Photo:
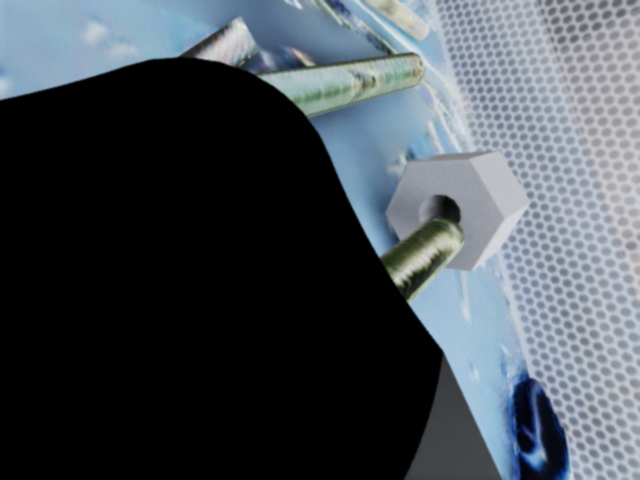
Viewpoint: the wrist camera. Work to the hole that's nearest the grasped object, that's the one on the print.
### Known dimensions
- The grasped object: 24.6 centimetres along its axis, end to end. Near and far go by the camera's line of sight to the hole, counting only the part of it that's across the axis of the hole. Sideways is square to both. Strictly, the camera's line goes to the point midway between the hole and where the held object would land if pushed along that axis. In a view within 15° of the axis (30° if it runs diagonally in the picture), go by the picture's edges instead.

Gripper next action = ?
Swing the grasped object's rear end 6° up in the image, pivoting on its leading end. Move the grasped object 12.0 mm up in the image and 9.4 mm away from the camera. Then guide it straight in.

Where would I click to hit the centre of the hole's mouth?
(438, 215)

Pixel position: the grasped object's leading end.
(442, 236)

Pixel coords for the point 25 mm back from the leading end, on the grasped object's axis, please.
(425, 252)

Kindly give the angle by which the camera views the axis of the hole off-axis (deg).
27

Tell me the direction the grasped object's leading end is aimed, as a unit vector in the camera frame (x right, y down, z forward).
[0.58, -0.33, 0.75]

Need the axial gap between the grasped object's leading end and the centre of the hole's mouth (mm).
26.9

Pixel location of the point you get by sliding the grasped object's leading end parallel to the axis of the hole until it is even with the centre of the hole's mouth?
(460, 226)

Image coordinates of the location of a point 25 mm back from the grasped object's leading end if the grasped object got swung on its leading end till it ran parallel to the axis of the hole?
(421, 248)

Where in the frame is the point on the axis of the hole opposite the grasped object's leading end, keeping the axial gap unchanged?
(419, 224)
